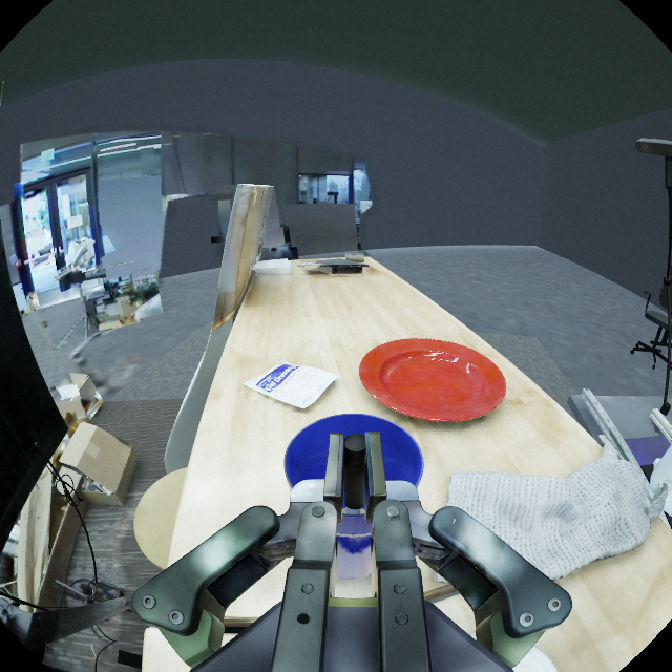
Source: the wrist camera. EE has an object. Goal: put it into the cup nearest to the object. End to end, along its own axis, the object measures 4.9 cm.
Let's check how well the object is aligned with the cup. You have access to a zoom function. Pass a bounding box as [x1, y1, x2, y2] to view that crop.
[140, 262, 550, 672]
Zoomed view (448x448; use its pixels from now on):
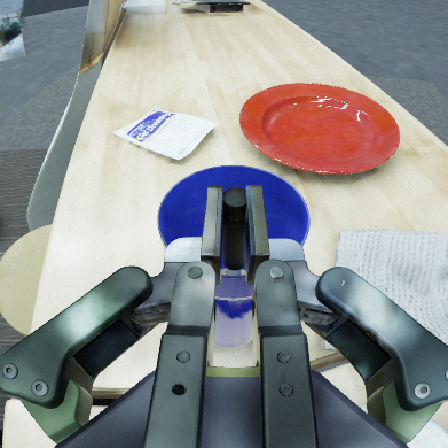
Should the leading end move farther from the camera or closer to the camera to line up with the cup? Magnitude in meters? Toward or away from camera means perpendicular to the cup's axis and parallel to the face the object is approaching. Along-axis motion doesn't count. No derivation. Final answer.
farther, 0.0336 m
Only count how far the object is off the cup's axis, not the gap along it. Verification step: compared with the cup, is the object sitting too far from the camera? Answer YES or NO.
NO
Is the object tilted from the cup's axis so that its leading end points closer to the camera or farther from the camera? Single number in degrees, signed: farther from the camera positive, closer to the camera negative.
1.4
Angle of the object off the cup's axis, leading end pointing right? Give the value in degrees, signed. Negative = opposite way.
1.0
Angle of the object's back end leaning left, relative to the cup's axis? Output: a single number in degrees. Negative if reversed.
1.0
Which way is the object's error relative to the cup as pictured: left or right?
Right
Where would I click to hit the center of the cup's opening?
(234, 212)
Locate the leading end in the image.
(234, 260)
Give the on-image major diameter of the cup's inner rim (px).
148 px
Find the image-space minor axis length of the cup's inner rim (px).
108 px
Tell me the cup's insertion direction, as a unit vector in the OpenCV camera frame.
[0.01, 0.90, 0.43]
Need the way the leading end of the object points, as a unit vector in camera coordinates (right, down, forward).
[0.03, 0.89, 0.45]
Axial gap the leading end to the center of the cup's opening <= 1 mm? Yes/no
yes
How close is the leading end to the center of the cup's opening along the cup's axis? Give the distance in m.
0.0007 m
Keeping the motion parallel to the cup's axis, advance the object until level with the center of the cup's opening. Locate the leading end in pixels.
(234, 261)
